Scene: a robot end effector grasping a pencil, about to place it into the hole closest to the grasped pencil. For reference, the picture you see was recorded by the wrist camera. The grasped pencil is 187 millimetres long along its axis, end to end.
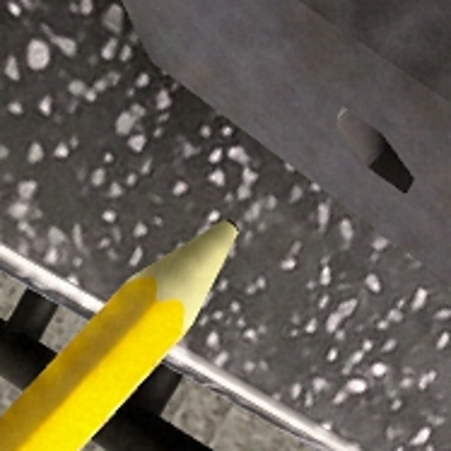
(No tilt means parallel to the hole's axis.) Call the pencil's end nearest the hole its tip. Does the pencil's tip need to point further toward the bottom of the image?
Yes
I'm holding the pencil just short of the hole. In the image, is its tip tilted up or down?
Up
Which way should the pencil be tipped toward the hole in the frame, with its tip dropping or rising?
dropping
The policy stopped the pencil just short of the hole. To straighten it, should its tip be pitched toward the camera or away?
Its tip should be pitched toward the camera.
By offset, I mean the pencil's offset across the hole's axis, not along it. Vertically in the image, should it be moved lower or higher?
Lower
